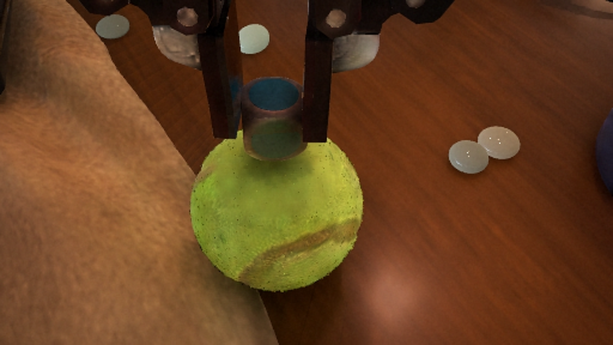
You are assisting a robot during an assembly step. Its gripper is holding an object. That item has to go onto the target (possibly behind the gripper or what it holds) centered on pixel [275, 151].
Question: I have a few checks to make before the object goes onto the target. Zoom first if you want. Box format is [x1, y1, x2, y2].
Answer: [220, 60, 340, 180]
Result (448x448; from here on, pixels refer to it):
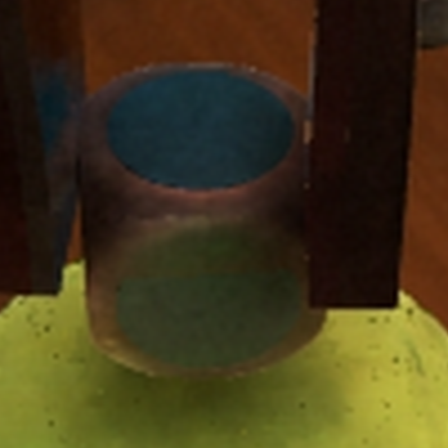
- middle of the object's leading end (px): (200,304)
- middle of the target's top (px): (207,343)
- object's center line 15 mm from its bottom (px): (194,181)
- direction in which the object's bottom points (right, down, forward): [-0.01, 0.63, 0.78]
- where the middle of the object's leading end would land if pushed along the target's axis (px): (201,343)
